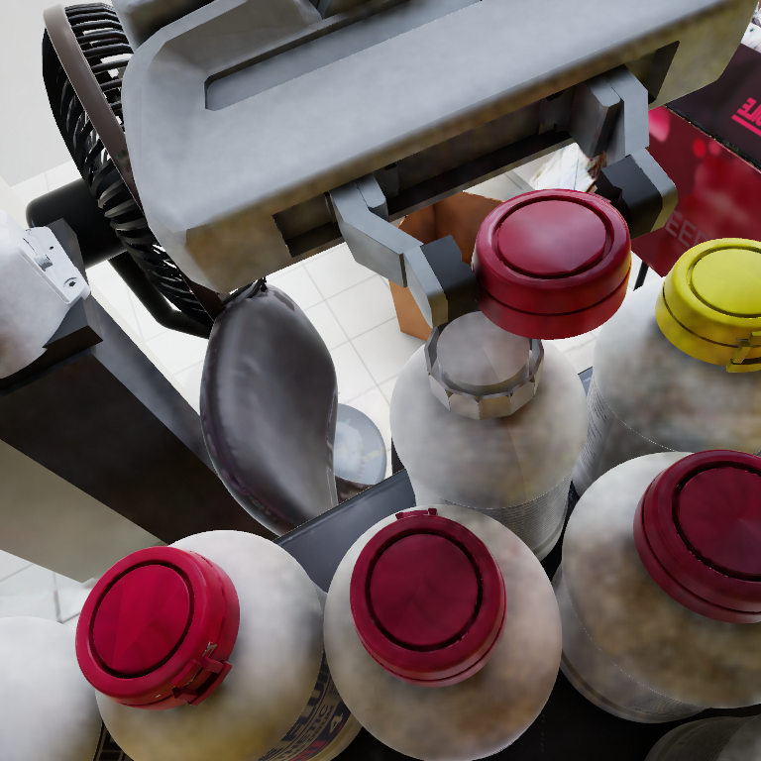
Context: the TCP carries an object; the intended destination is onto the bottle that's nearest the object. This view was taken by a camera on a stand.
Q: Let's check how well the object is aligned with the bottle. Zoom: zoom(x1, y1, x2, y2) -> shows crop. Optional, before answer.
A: zoom(370, 140, 740, 510)
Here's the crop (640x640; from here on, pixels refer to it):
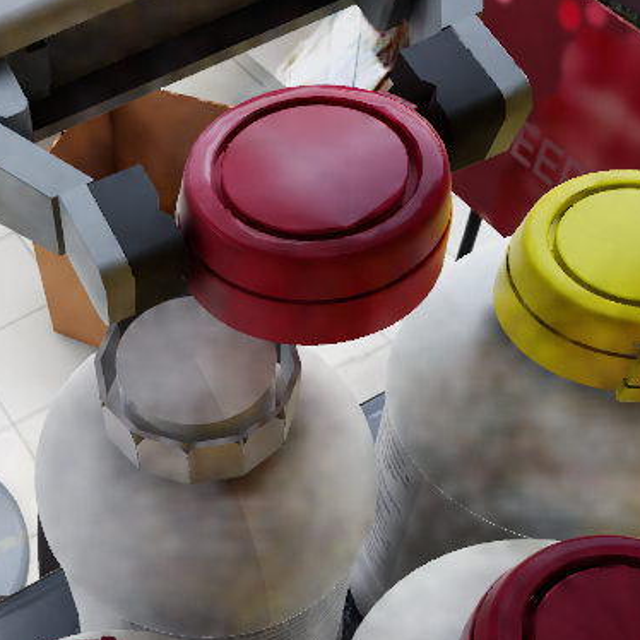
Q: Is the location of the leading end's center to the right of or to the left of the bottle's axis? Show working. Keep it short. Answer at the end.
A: Leading end at [311, 241], bottle at [194, 357]
Gap along the axis ≈ 26.4 mm
Pushed straight on, it lands at [302, 334]
Its miss has a component of 106.8 px right
Scale that way ≈ 5.28 px/mm
Offset = 106.8 / 5.28 = 20.2 mm
Answer: right
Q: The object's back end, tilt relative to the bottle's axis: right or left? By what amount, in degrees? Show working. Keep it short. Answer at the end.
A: Leading end at [311, 241]
10 mm back along its center line: [314, 198]
If it were straight, that would be at [315, 198]
The difference has a component of 0.7 px left
At about 6.38 px/mm, that's 0.7 / 6.38 = 0.1 mm
Its back end leans asin(0.1 / 10) = 1° that way, so its leading end points right
Answer: left, 1°
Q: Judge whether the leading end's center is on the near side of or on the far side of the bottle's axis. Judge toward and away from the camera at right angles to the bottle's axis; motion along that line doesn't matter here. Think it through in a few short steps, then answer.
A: Leading end at [311, 241], bottle at [194, 357]
Gap along the axis ≈ 26.4 mm
Pushed straight on, it lands at [302, 334]
Its miss has a component of 23.6 px to the far side
Scale that way ≈ 4.13 px/mm
Offset = 23.6 / 4.13 = 5.7 mm
Answer: far side
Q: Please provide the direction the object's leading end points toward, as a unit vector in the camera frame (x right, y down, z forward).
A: [0.19, 0.54, 0.82]
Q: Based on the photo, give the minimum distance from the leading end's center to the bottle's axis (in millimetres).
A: 21.0 mm
